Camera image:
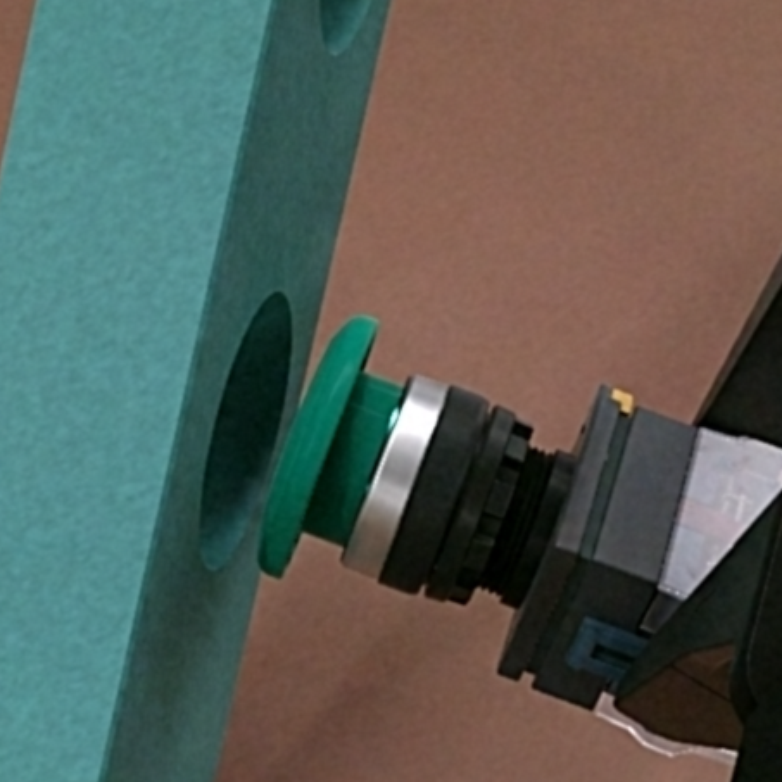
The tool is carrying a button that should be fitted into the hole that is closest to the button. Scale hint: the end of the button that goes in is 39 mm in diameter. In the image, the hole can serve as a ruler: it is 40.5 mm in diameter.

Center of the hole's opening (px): (247, 431)
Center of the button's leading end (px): (288, 436)
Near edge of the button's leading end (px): (283, 437)
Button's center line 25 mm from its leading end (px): (455, 499)
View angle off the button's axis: 88 degrees
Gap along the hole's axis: 6 mm
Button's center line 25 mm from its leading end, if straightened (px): (459, 479)
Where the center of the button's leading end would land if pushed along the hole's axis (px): (246, 426)

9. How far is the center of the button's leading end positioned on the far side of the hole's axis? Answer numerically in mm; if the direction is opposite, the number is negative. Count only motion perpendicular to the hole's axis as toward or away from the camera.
-2

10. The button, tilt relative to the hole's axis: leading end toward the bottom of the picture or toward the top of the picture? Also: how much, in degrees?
Up, 7 degrees

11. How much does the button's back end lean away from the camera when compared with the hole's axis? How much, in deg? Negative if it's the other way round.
10

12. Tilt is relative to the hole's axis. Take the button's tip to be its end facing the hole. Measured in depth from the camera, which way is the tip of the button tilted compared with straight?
Toward the camera
